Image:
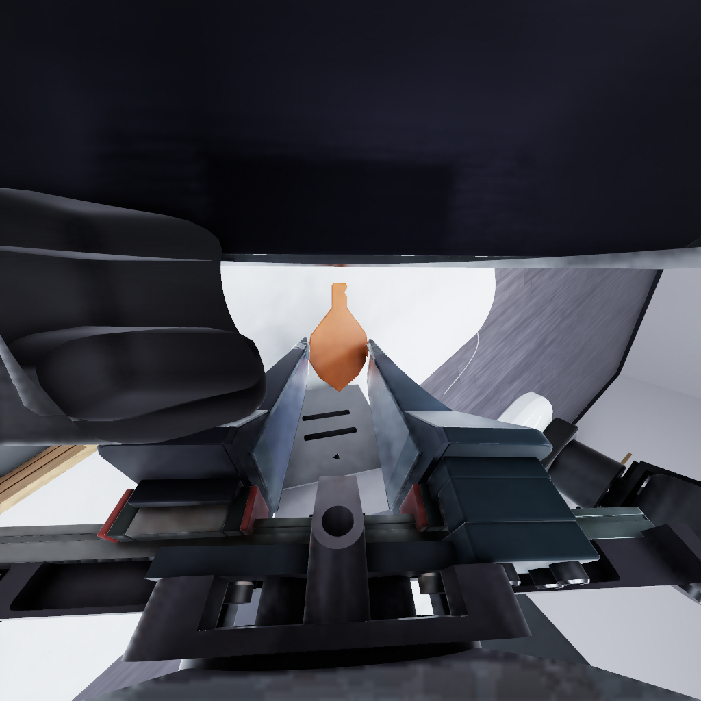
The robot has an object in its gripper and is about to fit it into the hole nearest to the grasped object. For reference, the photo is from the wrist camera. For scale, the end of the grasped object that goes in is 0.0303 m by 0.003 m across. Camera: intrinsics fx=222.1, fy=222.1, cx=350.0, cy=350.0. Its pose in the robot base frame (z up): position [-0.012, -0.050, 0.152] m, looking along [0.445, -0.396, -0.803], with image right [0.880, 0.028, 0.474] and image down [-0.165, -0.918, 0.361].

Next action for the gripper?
Swing the object's tail end 12° towards the camera, pivoting on its leading end. Move the object 4.6 mm left and 1.6 mm towards the camera. Then guide it straight in.

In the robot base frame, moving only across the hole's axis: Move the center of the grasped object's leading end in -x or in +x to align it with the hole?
-x

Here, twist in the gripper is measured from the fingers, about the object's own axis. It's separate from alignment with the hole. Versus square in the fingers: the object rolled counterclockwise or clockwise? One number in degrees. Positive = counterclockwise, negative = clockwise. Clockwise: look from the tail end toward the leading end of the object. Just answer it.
12

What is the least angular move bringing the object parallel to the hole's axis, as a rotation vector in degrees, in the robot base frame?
[11, 0, 5]

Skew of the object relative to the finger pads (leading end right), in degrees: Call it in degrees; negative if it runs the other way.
1

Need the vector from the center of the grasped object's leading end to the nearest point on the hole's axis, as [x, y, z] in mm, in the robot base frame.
[-4.9, 0.0, -0.5]

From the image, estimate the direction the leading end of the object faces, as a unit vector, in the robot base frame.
[-0.08, -0.98, 0.20]
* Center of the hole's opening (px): [331, 433]
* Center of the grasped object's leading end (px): [339, 390]
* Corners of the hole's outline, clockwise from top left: [303, 435], [355, 426], [357, 432], [304, 441]
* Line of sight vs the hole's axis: 46°
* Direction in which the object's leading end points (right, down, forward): [-0.01, 0.98, 0.19]
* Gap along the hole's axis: 29.6 mm
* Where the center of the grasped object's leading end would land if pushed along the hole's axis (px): [338, 431]
